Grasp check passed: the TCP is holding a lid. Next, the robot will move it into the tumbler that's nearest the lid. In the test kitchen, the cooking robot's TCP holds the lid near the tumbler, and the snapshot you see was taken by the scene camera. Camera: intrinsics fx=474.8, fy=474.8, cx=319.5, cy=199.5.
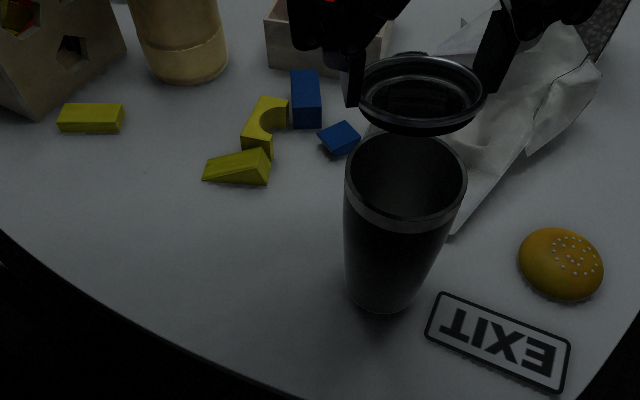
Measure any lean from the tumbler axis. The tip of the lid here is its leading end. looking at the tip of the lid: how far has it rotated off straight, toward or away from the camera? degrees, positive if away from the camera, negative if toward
-10°
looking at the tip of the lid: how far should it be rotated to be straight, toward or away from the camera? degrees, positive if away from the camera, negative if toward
+10°
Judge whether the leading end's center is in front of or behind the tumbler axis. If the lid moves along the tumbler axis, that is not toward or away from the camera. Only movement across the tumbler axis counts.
Behind
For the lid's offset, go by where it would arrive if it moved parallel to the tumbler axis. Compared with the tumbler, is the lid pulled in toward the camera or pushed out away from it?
Pushed out
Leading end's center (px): (416, 104)
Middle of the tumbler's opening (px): (406, 171)
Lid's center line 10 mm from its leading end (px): (418, 87)
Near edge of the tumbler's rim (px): (396, 215)
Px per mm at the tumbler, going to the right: 1.7
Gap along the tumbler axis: 35 mm
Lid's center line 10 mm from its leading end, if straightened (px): (419, 89)
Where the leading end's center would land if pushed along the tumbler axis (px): (407, 148)
